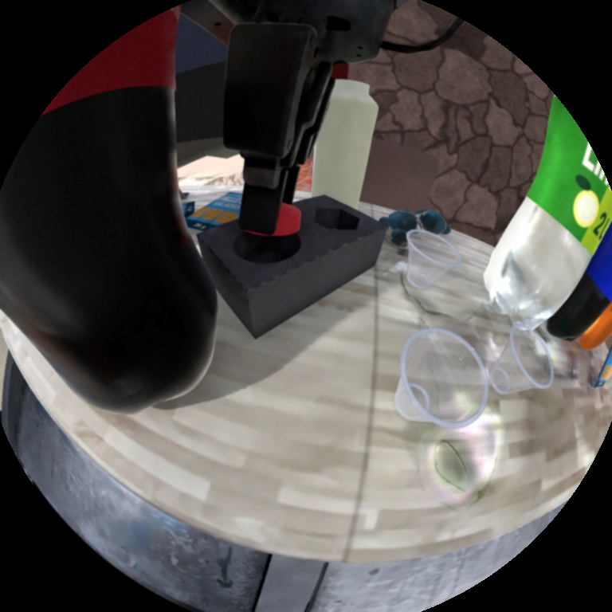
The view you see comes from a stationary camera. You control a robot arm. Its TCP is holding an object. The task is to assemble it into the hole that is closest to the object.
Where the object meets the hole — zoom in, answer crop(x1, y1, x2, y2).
crop(190, 170, 330, 310)
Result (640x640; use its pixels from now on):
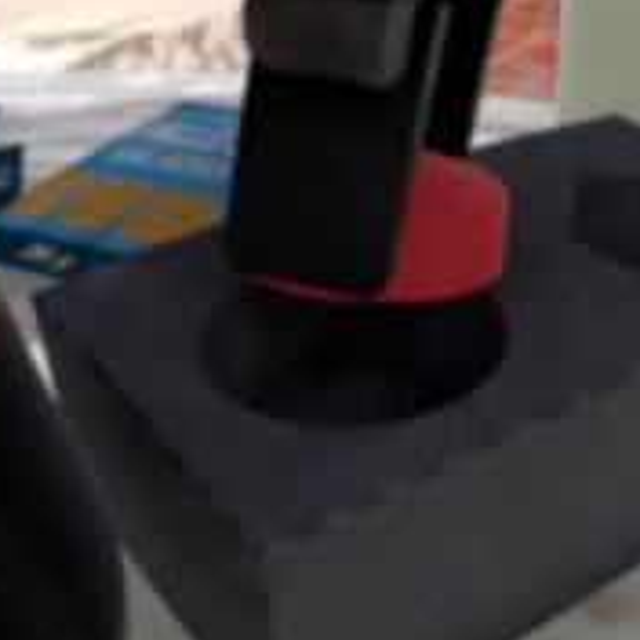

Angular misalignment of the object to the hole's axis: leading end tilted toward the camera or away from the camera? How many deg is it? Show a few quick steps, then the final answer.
If it were straight, the object would be seen about 62° from end-on
It's seen about 71° from end-on
Its tail end leans 71 - 62 = 9° away from the camera, so its leading end points toward the camera
Answer: 9° toward

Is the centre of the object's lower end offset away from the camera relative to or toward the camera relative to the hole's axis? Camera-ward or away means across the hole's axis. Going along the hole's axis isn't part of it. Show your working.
Leading end at (369, 254), hole at (352, 330)
Gap along the axis ≈ 3.9 mm
Pushed straight in, it lands at (370, 277)
Its miss has a component of 52.7 px away from the camera
Scale that way ≈ 3.51 px/mm
Offset = 52.7 / 3.51 = 15.0 mm
Answer: Away

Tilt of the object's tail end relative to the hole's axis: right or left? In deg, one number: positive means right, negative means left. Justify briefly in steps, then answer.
Leading end at (369, 254)
10 mm back along its center line: (374, 190)
If it were straight, that would be at (369, 194)
The difference has a component of 5.1 px right
At about 6.98 px/mm, that's 5.1 / 6.98 = 0.7 mm
Its tail end leans asin(0.7 / 10) = 4° that way, so its leading end points left
Answer: 4

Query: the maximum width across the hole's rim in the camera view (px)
313

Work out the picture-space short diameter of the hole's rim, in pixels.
168

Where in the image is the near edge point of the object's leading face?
(374, 303)

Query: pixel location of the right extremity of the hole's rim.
(508, 326)

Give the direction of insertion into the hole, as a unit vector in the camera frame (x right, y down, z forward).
[-0.08, 0.66, 0.75]

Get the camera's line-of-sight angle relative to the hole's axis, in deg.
58

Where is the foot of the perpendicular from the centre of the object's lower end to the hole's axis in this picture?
(351, 307)
